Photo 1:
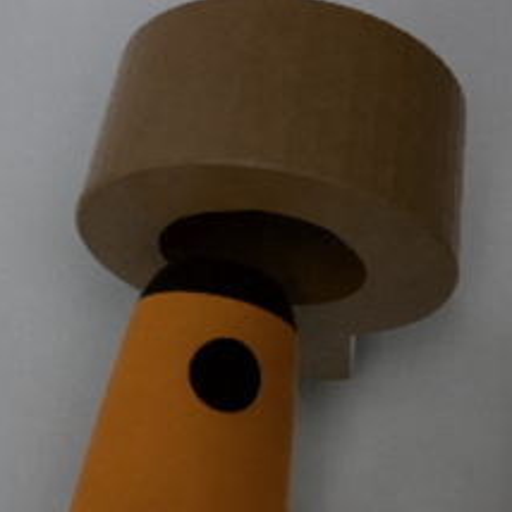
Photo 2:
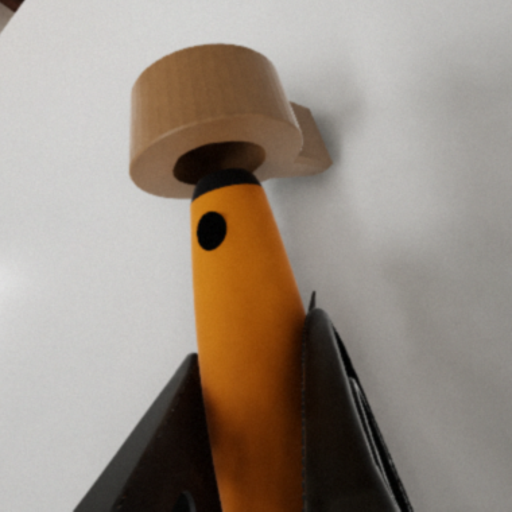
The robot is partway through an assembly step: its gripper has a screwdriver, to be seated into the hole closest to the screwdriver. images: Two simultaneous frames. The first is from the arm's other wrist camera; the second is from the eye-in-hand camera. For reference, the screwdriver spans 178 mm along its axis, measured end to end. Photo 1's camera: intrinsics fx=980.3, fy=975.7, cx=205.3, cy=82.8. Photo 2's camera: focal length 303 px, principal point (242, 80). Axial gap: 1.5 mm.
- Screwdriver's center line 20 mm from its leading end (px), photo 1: (195, 430)
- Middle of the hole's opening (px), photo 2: (220, 165)
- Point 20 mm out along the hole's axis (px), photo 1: (235, 412)
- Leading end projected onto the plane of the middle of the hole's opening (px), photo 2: (223, 175)
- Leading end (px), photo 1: (223, 283)
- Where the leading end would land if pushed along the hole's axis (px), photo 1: (225, 273)
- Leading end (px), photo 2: (224, 179)
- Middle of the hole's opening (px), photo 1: (260, 261)
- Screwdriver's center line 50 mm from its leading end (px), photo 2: (268, 409)

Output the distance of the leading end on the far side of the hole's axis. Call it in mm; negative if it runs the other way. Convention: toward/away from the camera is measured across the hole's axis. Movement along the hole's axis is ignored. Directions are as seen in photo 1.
6

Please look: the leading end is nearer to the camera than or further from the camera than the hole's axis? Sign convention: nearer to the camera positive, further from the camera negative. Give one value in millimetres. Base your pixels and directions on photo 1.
-6

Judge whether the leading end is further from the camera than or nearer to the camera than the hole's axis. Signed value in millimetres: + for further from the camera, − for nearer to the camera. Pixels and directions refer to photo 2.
7

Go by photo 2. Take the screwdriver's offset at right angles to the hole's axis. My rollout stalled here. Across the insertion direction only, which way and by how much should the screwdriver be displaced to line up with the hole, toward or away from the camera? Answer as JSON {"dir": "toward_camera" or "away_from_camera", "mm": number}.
{"dir": "toward_camera", "mm": 7}
